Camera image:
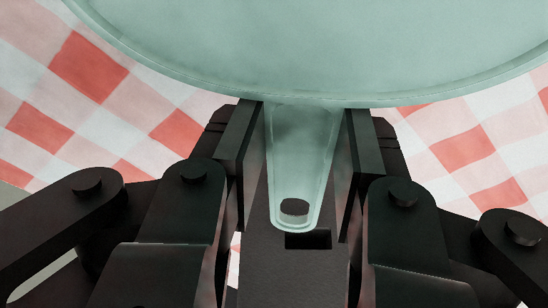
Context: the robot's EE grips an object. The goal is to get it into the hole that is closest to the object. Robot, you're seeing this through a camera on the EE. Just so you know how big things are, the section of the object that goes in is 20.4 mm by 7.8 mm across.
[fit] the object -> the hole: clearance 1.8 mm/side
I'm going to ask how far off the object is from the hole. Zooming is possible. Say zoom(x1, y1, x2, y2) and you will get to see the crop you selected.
zoom(190, 110, 340, 260)
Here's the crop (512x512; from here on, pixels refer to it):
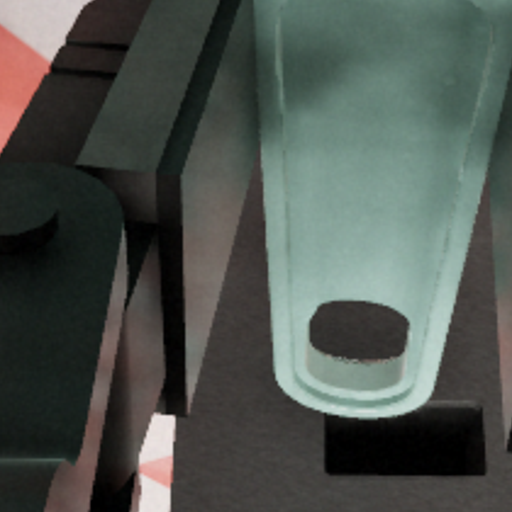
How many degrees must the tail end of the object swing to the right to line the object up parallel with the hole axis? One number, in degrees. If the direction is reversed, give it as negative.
-1
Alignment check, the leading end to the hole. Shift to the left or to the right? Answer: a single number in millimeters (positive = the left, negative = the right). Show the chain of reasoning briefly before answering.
Leading end at (352, 392), hole at (404, 437)
Gap along the axis ≈ 22.4 mm
Pushed straight in, it lands at (347, 433)
Its miss has a component of 57.1 px to the left
Scale that way ≈ 6.69 px/mm
Offset = 57.1 / 6.69 = 8.5 mm
=> -8.5
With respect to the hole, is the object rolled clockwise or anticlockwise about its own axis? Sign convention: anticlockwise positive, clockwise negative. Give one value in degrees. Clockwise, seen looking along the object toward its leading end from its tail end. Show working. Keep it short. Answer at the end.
Across its leading end, its midline runs from (312, 388) to (392, 397)
Matched to the hole, that would run from (312, 392) to (392, 393)
So it's rolled about 6° clockwise
=> -6
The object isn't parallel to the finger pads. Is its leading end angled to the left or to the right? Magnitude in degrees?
0°
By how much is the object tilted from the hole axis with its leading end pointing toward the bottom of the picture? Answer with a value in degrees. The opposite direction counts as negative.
12
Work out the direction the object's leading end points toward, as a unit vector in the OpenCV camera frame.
[0.00, 0.63, 0.77]
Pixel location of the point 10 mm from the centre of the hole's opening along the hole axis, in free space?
(409, 420)
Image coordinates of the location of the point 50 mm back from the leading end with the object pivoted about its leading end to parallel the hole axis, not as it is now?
(371, 248)
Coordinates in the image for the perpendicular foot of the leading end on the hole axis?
(417, 396)
